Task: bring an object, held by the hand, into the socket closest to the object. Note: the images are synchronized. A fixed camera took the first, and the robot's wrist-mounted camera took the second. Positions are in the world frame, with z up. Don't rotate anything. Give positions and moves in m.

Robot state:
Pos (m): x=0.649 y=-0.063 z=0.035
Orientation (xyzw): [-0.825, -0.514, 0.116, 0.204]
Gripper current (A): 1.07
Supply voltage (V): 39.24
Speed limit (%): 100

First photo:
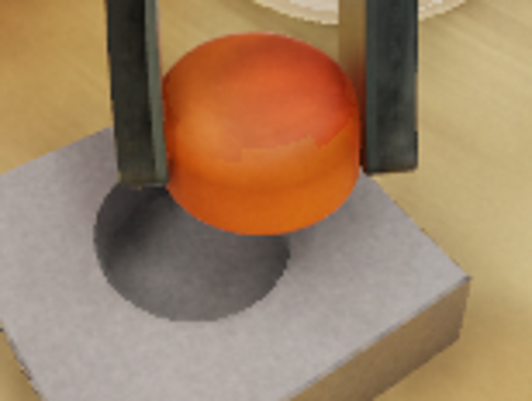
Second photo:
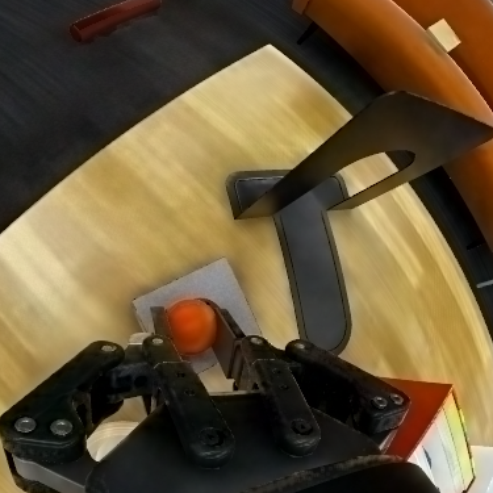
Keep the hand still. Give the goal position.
x=0.649 y=-0.063 z=0.035
